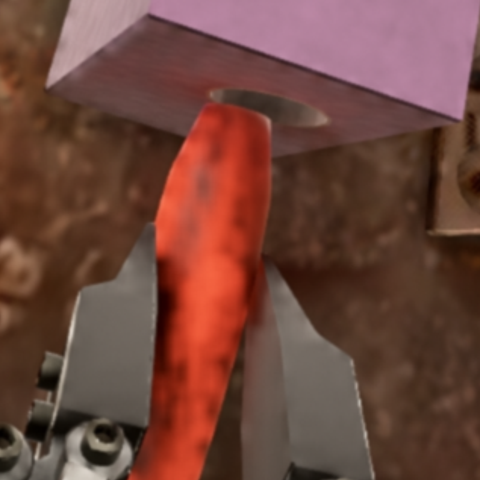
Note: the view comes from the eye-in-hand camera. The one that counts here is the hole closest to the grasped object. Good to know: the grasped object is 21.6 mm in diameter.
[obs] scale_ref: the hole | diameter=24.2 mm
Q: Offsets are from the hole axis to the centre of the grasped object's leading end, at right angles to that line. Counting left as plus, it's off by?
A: 5.8 mm
